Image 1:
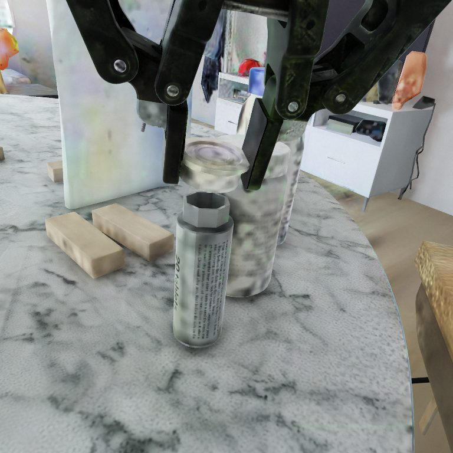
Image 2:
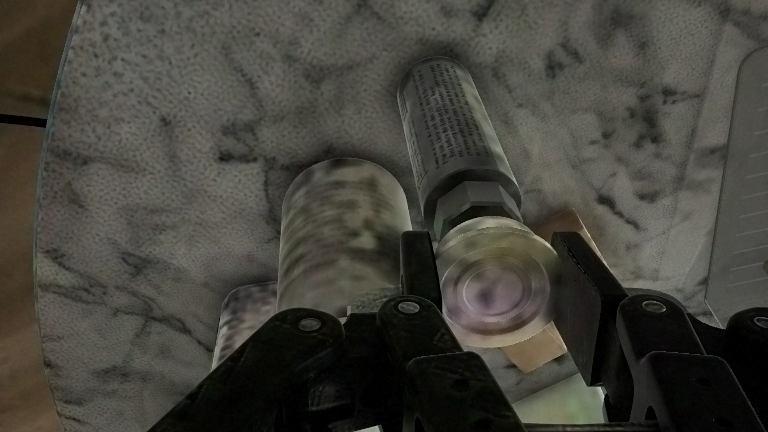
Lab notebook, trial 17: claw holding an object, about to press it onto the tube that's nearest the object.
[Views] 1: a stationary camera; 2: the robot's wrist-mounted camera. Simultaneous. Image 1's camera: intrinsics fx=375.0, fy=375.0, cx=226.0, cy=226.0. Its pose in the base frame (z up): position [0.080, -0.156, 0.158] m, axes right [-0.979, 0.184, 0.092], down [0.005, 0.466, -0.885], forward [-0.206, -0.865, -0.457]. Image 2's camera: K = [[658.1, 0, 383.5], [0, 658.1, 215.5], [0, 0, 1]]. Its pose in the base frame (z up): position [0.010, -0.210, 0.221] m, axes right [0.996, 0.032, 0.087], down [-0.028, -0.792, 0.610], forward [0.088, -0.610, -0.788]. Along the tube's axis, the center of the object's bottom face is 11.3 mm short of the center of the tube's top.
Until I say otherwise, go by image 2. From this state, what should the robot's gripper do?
Tilt the object's back end 3 degrees to the right and 9 degrees away from the viewer, pivoting on its leading end. Then guide it straight on.
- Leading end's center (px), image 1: (208, 178)
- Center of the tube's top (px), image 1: (206, 200)
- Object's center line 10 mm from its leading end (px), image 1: (212, 158)
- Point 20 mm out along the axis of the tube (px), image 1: (209, 160)
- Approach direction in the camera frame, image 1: [-0.09, 0.88, 0.46]
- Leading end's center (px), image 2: (487, 263)
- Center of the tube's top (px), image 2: (480, 234)
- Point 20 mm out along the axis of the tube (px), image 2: (496, 284)
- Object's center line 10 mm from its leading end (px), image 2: (492, 286)
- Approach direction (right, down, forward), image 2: [-0.09, -0.61, 0.79]
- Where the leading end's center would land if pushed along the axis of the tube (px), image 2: (478, 235)
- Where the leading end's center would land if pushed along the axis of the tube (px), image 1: (207, 199)
